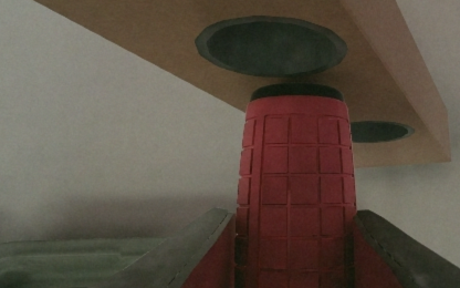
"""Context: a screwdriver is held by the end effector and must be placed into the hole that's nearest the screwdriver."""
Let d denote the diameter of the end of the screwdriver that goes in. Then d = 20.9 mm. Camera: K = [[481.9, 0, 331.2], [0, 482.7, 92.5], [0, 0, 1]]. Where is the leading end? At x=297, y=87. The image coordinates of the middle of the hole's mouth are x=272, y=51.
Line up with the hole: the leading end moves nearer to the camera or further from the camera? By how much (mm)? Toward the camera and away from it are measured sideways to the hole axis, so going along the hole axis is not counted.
nearer, 10.1 mm
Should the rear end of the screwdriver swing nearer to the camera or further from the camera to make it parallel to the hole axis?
nearer
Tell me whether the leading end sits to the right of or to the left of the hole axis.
right
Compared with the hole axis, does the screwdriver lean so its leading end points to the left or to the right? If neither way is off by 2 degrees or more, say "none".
none
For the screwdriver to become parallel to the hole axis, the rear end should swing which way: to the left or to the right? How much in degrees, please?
left, 1 degree
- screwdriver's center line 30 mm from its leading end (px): x=296, y=249
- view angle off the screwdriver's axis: 78 degrees
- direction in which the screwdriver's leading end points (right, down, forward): [-0.01, -0.98, 0.20]
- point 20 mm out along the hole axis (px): x=268, y=165
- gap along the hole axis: 2.9 mm
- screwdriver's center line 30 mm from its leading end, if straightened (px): x=294, y=251
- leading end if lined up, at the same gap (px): x=271, y=66
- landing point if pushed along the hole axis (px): x=297, y=73
